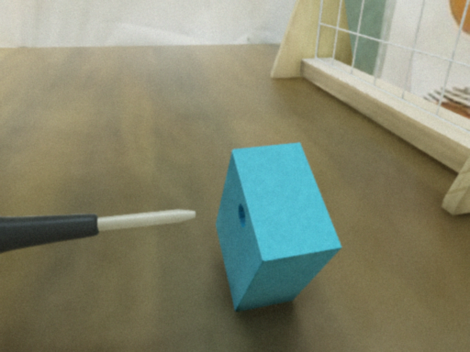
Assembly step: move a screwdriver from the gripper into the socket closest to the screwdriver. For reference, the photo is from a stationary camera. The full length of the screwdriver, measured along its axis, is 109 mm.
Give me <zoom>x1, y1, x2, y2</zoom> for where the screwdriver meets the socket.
<zoom>80, 120, 280, 320</zoom>
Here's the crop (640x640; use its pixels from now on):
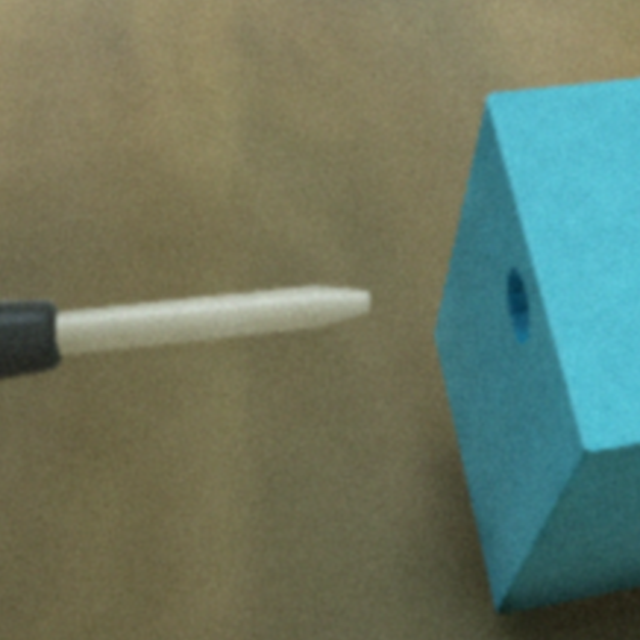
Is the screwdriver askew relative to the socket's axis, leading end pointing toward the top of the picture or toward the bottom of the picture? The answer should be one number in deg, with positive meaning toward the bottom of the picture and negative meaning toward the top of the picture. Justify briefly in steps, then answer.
Leading end at [369, 301]
30 mm back along its center line: [98, 329]
If it were straight, that would be at [96, 338]
The difference has a component of 9.4 px toward the top of the picture
At about 9.13 px/mm, that's 9.4 / 9.13 = 1.0 mm
Its tail end leans asin(1.0 / 30) = 2° that way, so its leading end points toward the bottom of the picture
So: 2
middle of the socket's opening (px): [518, 305]
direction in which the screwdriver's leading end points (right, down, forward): [0.98, -0.09, 0.16]
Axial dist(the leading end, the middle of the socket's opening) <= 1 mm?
no
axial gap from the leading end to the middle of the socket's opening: 16.9 mm
